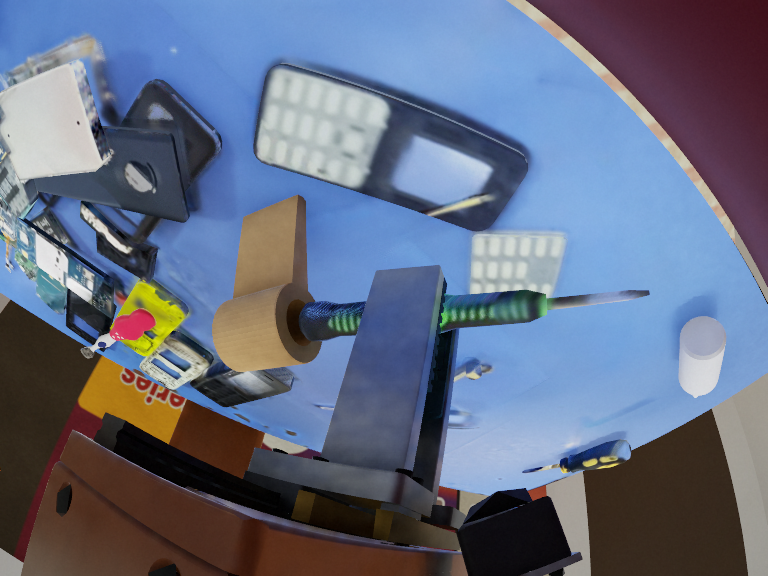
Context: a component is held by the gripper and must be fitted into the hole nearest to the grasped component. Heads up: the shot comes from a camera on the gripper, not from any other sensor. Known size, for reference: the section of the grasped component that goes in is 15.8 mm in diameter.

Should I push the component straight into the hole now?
Not yet. Swing the component's tail end 7 degrees up in the image, pivoting on its leading end. Then push it straight in.
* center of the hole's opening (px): (300, 322)
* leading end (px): (306, 322)
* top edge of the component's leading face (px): (304, 305)
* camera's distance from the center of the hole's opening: 15.8 cm
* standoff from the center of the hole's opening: 0.2 cm
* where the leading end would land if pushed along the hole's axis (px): (301, 322)
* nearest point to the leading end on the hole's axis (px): (305, 321)
